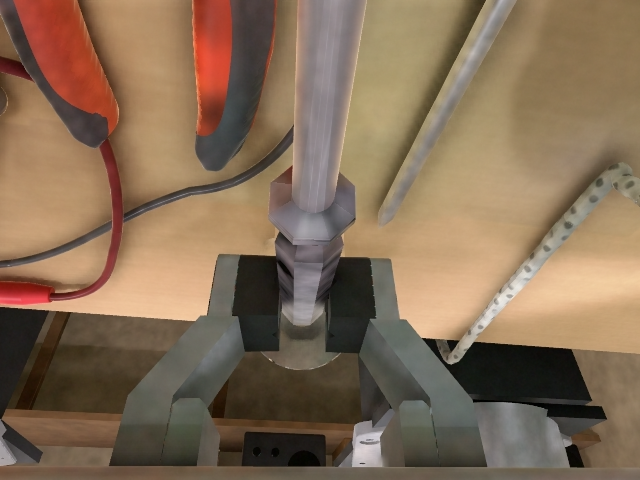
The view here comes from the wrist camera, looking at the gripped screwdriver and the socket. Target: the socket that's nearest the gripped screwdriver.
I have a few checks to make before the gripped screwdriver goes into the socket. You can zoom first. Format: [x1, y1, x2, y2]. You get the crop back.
[240, 240, 350, 350]
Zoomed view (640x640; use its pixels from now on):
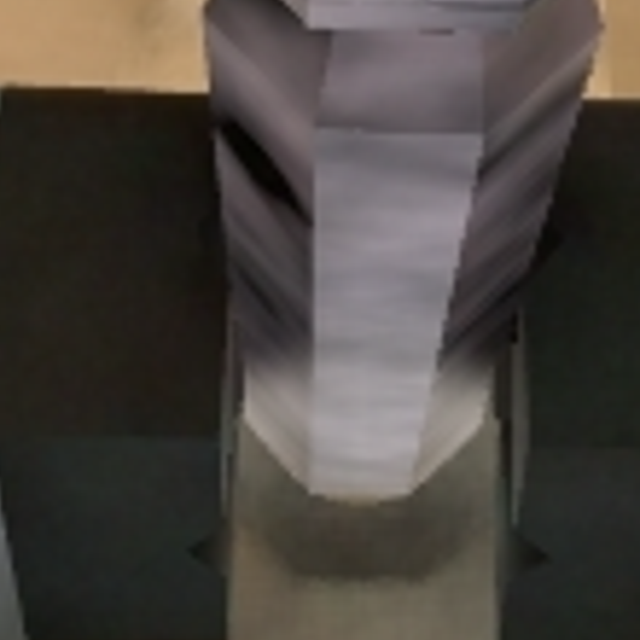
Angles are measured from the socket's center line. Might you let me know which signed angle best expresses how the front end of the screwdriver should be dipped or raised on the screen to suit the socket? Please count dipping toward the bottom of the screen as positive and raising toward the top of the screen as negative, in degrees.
-6°
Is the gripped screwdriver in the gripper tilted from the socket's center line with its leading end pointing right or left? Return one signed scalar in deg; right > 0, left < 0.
-1
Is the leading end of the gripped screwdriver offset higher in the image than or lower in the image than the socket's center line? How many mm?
0.4 mm higher
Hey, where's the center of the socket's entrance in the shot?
(361, 421)
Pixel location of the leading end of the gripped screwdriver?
(360, 407)
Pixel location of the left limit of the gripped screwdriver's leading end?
(261, 407)
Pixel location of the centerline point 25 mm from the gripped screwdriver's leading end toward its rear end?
(373, 281)
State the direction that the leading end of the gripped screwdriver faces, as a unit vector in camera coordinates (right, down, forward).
[-0.06, 0.36, 0.93]
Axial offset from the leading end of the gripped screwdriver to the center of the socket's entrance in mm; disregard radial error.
Can't tell exactly when looking along the axis: roughly 0 to 8 mm. A look from the side would settle it.
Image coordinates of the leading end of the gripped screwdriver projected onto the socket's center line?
(361, 415)
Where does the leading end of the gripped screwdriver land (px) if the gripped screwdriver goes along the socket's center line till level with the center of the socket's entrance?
(360, 413)
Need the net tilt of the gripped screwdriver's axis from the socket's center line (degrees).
7
